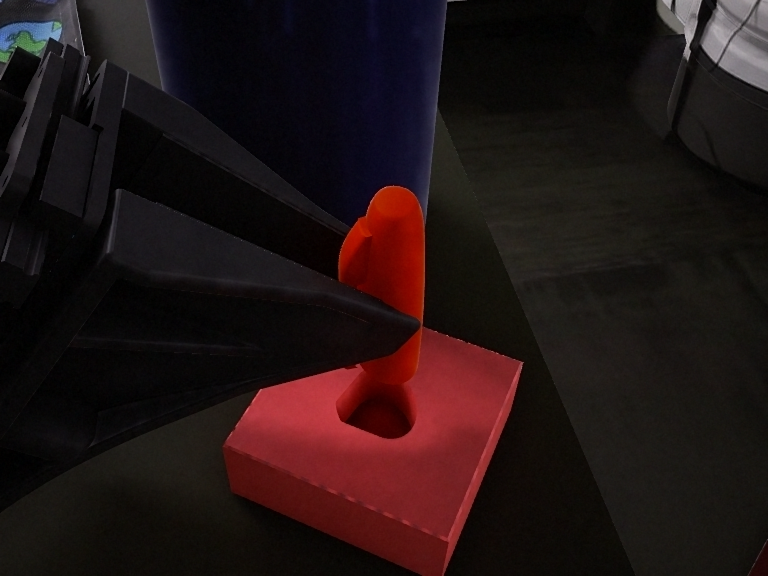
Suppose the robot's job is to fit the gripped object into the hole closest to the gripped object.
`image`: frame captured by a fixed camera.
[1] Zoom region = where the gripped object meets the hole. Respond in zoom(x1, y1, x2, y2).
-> zoom(170, 170, 520, 520)
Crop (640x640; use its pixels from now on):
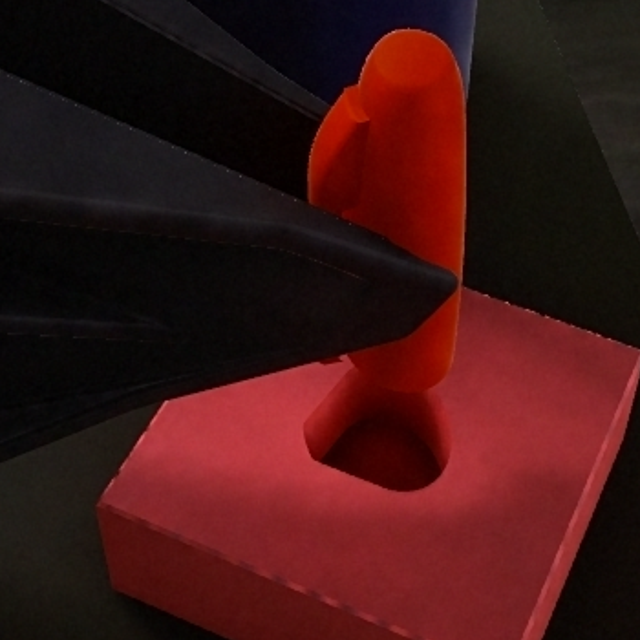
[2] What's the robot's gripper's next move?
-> Swing the gripped object's top 5° towards the camera, pivoting on its bottom. Then push it straight in.
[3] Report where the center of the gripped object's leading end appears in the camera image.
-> x=388, y=336
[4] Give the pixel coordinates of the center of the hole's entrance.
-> x=384, y=425
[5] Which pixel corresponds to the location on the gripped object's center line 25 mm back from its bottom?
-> x=396, y=209
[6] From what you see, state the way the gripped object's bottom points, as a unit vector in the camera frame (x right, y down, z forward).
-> [-0.05, 0.74, 0.68]
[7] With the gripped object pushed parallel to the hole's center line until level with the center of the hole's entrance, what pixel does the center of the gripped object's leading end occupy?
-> x=383, y=425
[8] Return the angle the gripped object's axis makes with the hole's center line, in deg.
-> 5
